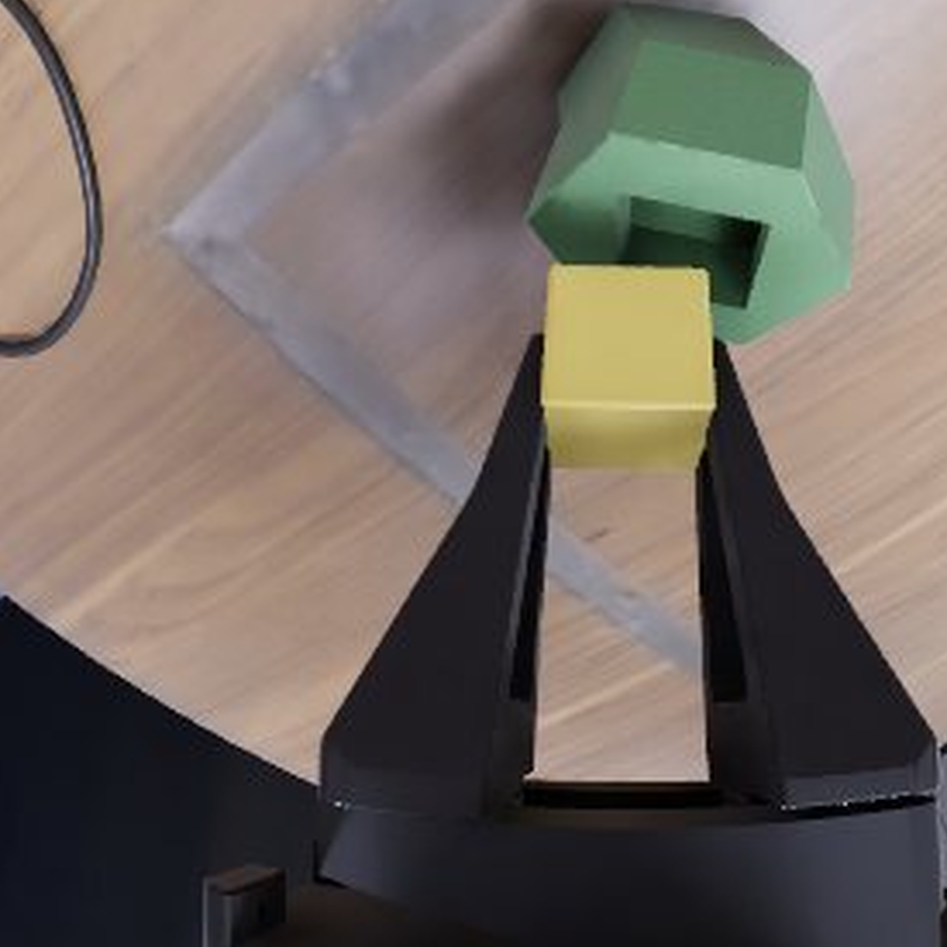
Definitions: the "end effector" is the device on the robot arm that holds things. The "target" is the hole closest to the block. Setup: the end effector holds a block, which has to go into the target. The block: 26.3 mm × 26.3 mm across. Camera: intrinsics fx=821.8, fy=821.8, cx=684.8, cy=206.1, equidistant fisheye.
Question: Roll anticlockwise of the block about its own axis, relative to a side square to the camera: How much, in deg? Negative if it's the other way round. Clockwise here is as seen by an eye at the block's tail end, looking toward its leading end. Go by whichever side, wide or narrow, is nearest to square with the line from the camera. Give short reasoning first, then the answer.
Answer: Across its leading end, its midline runs from (553, 305) to (699, 308)
Square to the camera, that would run from (553, 306) to (699, 307)
So it's rolled about 2° clockwise
=> -2
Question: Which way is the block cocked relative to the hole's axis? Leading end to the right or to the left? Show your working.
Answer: Leading end at (626, 307)
20 mm back along its center line: (626, 407)
If it were straight, that would be at (600, 404)
The difference has a component of 25.3 px to the right
At about 6.04 px/mm, that's 25.3 / 6.04 = 4.2 mm
Its tail end leans asin(4.2 / 20) = 12° that way, so its leading end points to the left
=> left
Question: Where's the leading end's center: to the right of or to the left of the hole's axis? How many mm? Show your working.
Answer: Leading end at (626, 307), hole at (686, 255)
Gap along the axis ≈ 14.2 mm
Pushed straight in, it lands at (642, 246)
Its miss has a component of 44.4 px to the left
Scale that way ≈ 5.29 px/mm
Offset = 44.4 / 5.29 = 8.4 mm
=> 8.4 mm left
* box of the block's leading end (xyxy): [549, 261, 707, 345]
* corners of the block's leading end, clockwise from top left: (549, 261), (707, 266), (692, 345), (556, 342)
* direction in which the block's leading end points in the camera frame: [-0.04, -0.77, 0.64]
